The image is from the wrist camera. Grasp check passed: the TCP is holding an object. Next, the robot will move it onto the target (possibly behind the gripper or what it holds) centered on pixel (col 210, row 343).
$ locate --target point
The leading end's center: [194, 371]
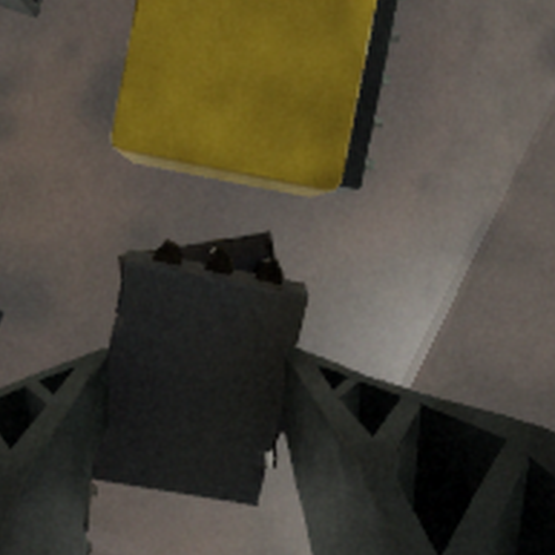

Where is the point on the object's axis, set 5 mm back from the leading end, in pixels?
[194, 390]

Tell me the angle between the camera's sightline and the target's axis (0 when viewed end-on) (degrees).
7°

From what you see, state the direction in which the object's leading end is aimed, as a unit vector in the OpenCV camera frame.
[-0.05, -0.28, 0.96]

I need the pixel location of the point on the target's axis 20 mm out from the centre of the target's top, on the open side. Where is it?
[210, 369]

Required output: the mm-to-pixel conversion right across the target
8.0

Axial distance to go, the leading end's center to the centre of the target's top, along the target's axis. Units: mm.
Unclear from nearly end-on: probably 10 to 22 mm. A look from the side would help.

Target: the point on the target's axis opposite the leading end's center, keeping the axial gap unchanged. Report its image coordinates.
[210, 357]

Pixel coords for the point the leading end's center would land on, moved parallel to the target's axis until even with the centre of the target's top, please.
[195, 355]

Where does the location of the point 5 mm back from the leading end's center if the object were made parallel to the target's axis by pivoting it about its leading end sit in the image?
[193, 379]

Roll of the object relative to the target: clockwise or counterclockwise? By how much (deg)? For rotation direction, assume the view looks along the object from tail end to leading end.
Clockwise, 20°

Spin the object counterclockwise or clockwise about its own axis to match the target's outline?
Counterclockwise

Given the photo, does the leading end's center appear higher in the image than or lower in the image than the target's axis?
Lower

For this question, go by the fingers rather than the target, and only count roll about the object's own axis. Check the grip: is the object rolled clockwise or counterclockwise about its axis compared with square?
Clockwise

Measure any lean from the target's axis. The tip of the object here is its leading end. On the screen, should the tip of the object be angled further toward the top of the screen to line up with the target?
No

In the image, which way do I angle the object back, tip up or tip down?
Tip down
